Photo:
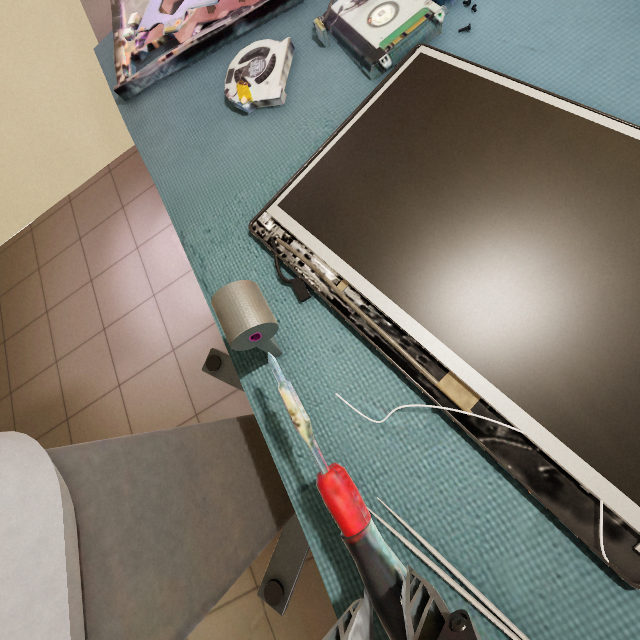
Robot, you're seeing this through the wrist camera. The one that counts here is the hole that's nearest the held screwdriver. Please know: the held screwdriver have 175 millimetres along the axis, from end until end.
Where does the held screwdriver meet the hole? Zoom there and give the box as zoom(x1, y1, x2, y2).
zoom(210, 310, 310, 410)
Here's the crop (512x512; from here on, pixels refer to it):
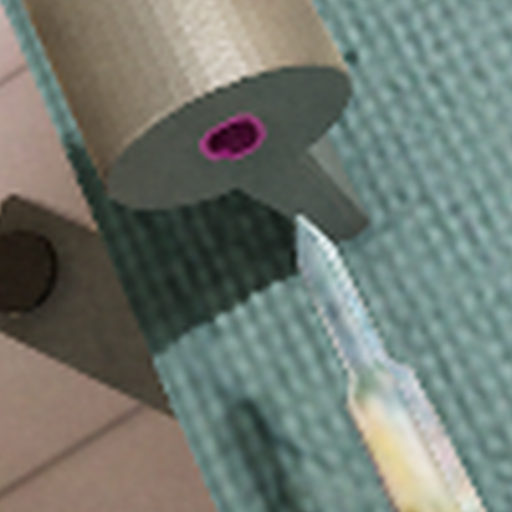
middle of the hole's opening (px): [234, 139]
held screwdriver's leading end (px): [296, 217]
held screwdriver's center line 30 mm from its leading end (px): [426, 444]
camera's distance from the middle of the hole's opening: 17.2 cm
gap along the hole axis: 11 mm
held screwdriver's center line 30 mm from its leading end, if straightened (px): [410, 450]
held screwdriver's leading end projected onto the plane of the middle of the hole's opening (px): [258, 141]

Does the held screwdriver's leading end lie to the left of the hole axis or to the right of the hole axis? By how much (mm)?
right, 2 mm

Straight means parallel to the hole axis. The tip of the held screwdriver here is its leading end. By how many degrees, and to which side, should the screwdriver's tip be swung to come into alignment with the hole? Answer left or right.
4 degrees, right

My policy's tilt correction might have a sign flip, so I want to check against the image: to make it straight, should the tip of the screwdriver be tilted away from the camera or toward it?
The tip should be tilted away from the camera.

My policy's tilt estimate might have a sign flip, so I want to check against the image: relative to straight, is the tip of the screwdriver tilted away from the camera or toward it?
The tip is tilted toward the camera.

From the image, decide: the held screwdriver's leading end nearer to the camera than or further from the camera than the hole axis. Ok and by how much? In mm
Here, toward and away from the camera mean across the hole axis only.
further, 4 mm
